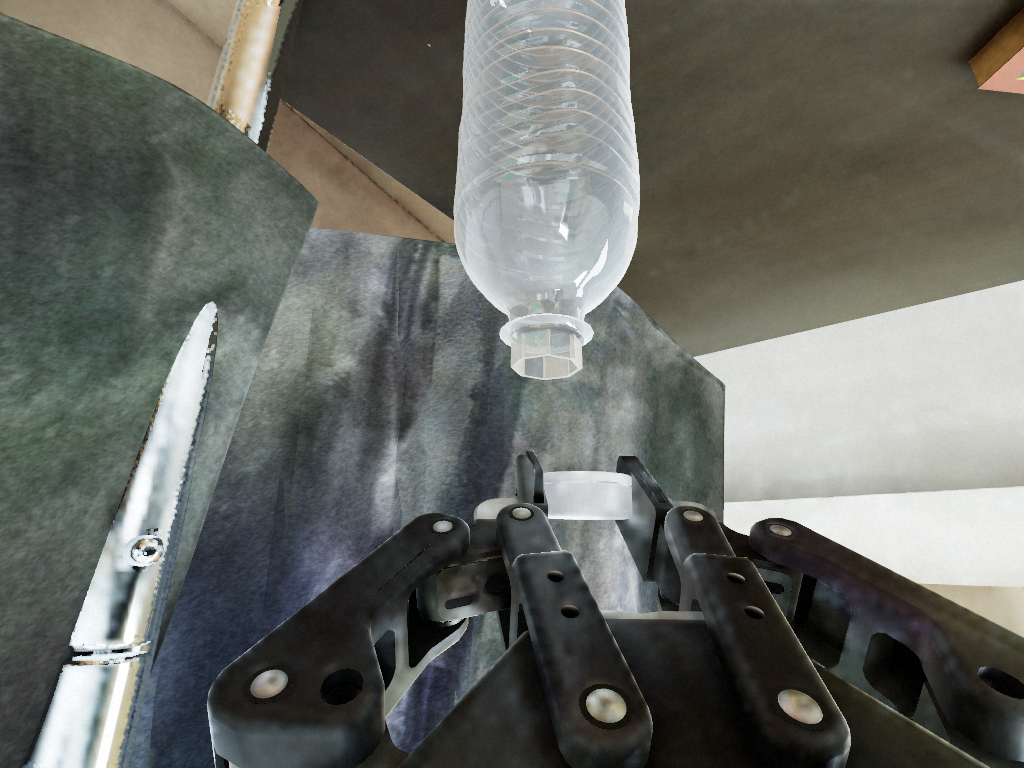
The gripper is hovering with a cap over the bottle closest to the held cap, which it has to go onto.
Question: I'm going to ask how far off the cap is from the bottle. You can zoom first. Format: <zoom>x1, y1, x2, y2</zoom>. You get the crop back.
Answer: <zoom>440, 280, 710, 550</zoom>
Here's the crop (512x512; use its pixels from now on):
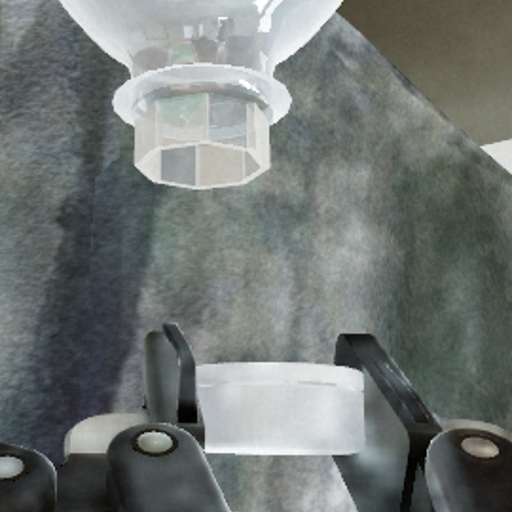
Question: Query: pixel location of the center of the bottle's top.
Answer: (202, 166)
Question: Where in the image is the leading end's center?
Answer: (270, 372)
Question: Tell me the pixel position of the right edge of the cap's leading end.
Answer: (362, 373)
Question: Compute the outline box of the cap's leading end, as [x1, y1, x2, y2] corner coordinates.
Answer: [180, 361, 362, 381]
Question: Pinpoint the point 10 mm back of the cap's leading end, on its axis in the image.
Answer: (271, 437)
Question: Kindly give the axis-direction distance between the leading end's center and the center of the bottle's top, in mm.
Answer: 35.5 mm
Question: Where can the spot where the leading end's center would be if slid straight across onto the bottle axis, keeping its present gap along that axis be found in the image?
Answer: (203, 372)
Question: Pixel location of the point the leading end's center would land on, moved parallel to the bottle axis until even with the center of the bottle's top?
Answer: (265, 165)
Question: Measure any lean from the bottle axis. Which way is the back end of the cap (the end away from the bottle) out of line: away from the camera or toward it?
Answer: Away from the camera
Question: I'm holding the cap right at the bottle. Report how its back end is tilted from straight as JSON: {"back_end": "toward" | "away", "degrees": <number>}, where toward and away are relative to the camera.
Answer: {"back_end": "away", "degrees": 3}
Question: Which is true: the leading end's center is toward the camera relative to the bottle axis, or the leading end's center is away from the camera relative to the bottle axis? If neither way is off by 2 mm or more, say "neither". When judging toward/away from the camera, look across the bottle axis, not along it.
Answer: neither
